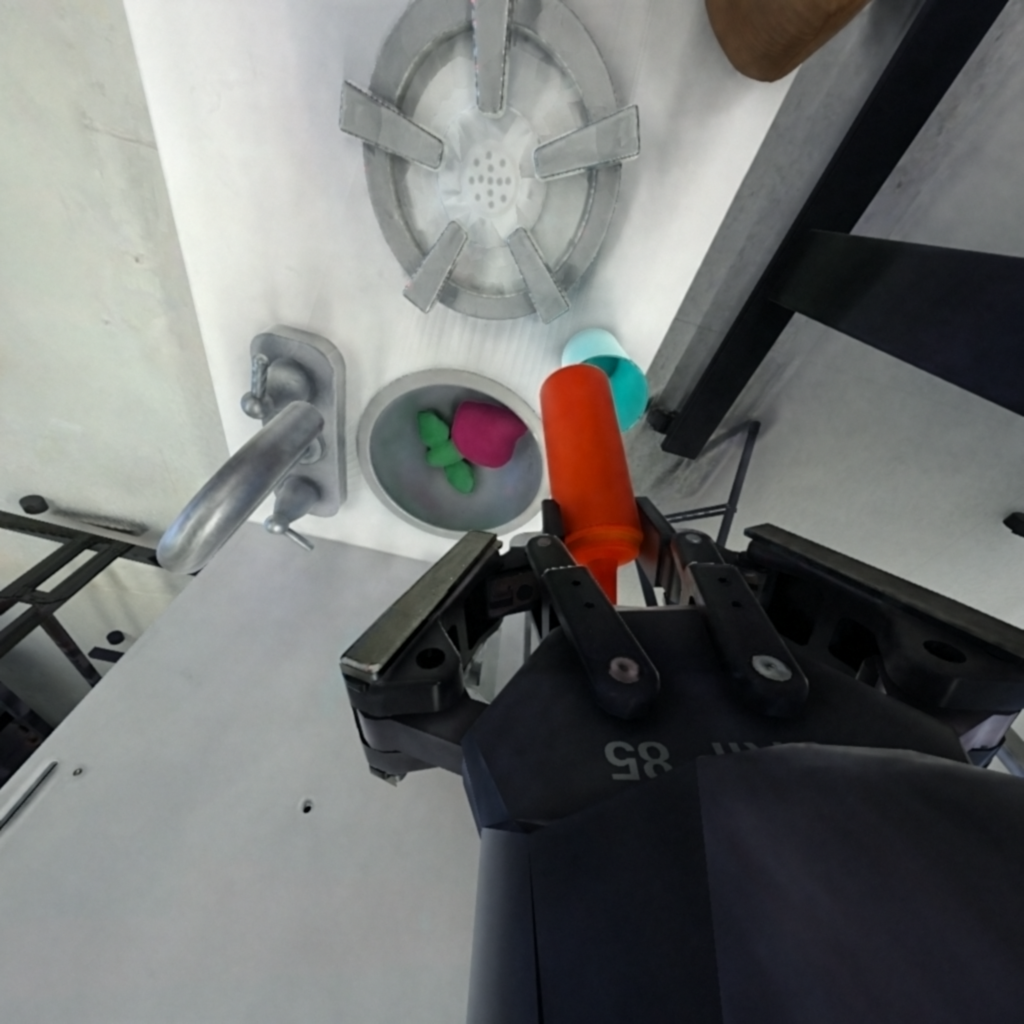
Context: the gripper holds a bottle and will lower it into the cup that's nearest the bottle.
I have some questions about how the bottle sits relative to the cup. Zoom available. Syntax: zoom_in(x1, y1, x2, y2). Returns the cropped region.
zoom_in(410, 280, 780, 650)
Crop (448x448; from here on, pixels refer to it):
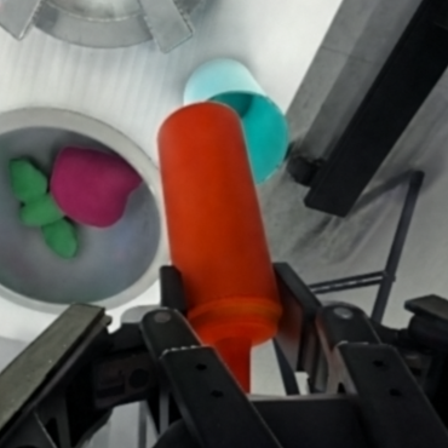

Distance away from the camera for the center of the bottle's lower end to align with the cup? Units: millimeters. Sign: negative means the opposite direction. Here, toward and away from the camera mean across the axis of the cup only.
13.5

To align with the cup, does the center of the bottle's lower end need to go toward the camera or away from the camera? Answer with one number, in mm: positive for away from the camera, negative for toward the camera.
13.5

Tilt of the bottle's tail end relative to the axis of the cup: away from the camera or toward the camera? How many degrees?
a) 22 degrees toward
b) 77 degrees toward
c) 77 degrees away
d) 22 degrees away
d

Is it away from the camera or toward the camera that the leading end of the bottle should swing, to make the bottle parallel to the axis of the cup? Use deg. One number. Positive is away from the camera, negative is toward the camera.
22
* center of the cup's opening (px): (232, 145)
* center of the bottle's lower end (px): (198, 134)
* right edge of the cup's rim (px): (286, 131)
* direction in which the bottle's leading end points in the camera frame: [-0.04, -0.88, 0.48]
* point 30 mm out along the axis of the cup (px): (240, 177)
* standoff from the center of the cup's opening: 9.6 mm
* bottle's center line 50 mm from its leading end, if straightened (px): (206, 192)
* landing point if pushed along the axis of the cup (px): (197, 125)
